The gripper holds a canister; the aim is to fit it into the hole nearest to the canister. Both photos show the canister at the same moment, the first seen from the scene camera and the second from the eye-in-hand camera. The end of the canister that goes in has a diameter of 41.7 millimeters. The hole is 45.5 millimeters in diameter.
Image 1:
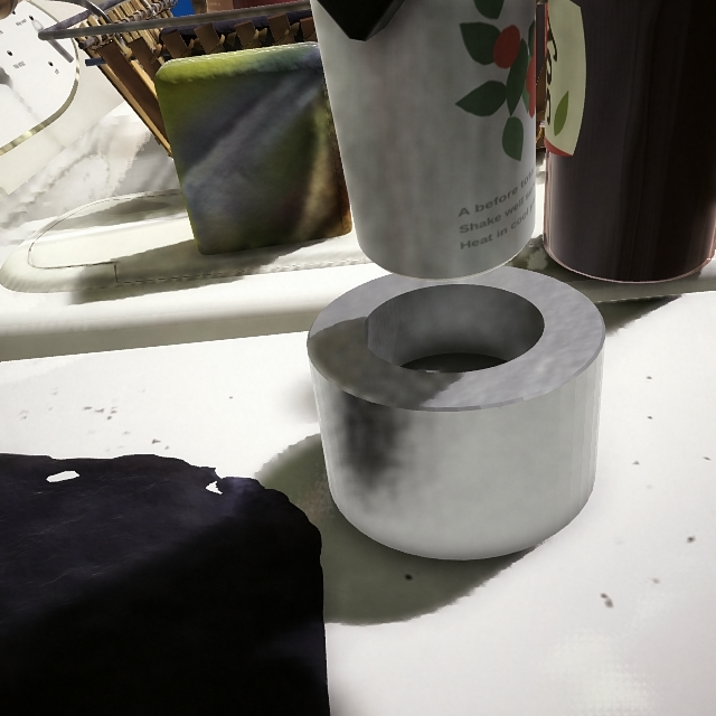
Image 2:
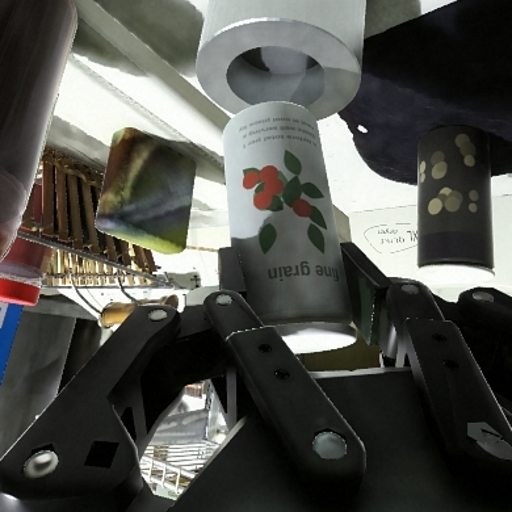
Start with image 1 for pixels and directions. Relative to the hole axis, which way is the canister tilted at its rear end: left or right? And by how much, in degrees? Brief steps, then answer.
Leading end at [445, 231]
30 mm back along its center line: [434, 112]
If it were straight, that would be at [438, 100]
The difference has a component of 4.3 px left
At about 4.75 px/mm, that's 4.3 / 4.75 = 0.9 mm
Its rear end leans asin(0.9 / 30) = 2° that way, so its leading end points right
Answer: 2 degrees left
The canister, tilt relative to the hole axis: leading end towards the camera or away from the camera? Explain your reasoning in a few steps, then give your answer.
If it were straight, the canister would be seen about 68° from end-on
It's seen about 55° from end-on
Its rear end leans 68 - 55 = 13° towards the camera, so its leading end points away from the camera
Answer: away
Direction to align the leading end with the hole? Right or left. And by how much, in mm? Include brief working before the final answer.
Leading end at [445, 231], hole at [451, 324]
Gap along the axis ≈ 25.1 mm
Pushed straight in, it lands at [449, 324]
Its miss has a component of 1.9 px left
Scale that way ≈ 3.99 px/mm
Offset = 1.9 / 3.99 = 0.5 mm
Answer: 0.5 mm right
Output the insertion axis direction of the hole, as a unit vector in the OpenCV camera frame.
[0.11, 0.85, 0.51]
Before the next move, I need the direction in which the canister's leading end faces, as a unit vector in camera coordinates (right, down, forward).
[0.15, 0.71, 0.68]
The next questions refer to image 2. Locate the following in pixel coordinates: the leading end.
[269, 130]
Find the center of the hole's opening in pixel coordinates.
[275, 81]
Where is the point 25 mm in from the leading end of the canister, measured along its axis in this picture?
[274, 180]
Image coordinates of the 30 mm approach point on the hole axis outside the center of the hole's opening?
[267, 139]
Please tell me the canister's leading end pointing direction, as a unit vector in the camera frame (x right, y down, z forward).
[-0.05, -0.91, 0.41]
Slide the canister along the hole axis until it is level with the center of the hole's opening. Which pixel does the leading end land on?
[276, 82]
